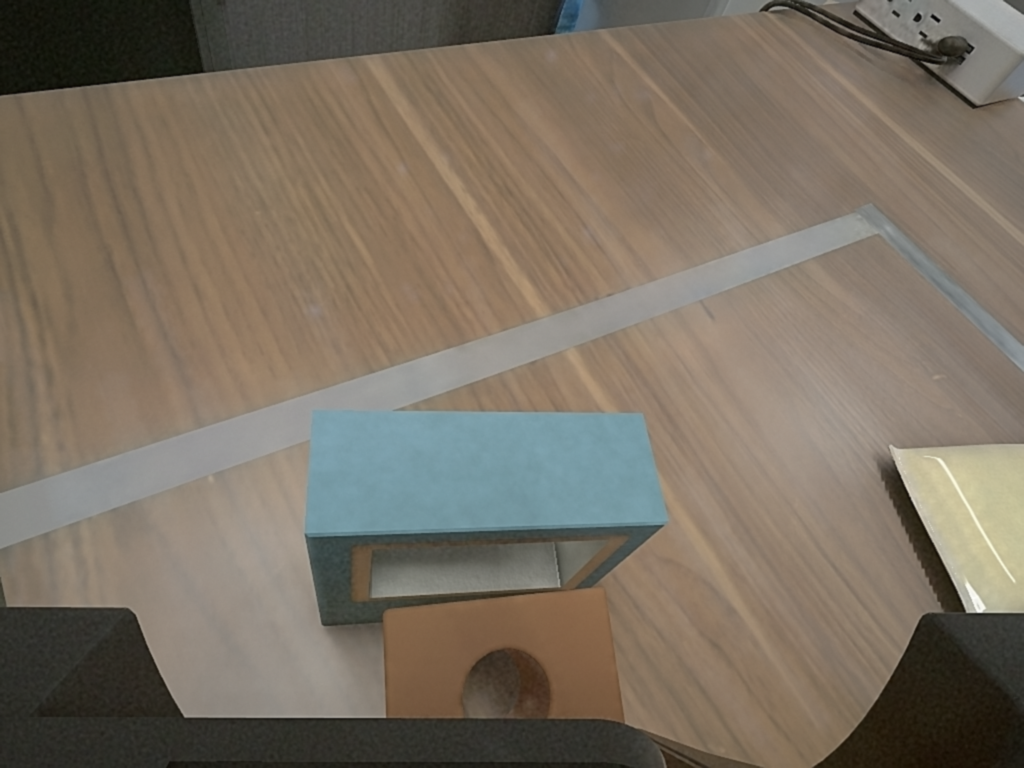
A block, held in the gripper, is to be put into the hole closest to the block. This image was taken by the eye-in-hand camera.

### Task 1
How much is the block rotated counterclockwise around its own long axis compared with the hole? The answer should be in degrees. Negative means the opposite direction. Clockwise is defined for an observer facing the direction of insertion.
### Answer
3
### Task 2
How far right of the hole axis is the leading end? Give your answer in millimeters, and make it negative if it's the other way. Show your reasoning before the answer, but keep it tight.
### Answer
Leading end at (487, 600), hole at (481, 570)
Gap along the axis ≈ 7.7 mm
Pushed straight in, it lands at (484, 571)
Its miss has a component of 3.4 px right
Scale that way ≈ 3.74 px/mm
Offset = 3.4 / 3.74 = 0.9 mm
Answer: 0.9
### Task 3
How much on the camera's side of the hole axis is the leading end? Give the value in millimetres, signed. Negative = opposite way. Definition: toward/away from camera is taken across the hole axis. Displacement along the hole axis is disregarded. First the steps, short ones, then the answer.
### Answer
Leading end at (487, 600), hole at (481, 570)
Gap along the axis ≈ 7.7 mm
Pushed straight in, it lands at (484, 571)
Its miss has a component of 0.6 px farther from the camera
Scale that way ≈ 1.01 px/mm
Offset = 0.6 / 1.01 = 0.6 mm
Answer: -0.6
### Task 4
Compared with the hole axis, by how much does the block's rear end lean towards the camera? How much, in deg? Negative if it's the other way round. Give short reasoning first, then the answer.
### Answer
If it were straight, the block would be seen about 77° from end-on
It's seen about 89° from end-on
Its rear end leans 89 - 77 = 12° farther from the camera, so its leading end points closer to the camera
Answer: -12
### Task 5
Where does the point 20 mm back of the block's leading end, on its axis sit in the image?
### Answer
(494, 684)
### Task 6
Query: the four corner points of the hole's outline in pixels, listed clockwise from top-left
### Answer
(372, 549), (610, 539), (562, 587), (368, 598)
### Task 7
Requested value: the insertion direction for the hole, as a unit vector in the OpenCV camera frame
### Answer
[-0.11, -0.85, 0.52]
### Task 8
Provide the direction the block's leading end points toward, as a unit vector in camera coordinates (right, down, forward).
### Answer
[-0.10, -0.93, 0.34]
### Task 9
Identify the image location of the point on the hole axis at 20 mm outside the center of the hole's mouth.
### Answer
(487, 650)
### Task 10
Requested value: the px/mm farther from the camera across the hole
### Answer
1.0
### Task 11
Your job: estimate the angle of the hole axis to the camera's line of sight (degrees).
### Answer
75 degrees
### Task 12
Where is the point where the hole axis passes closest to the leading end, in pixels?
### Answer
(483, 600)
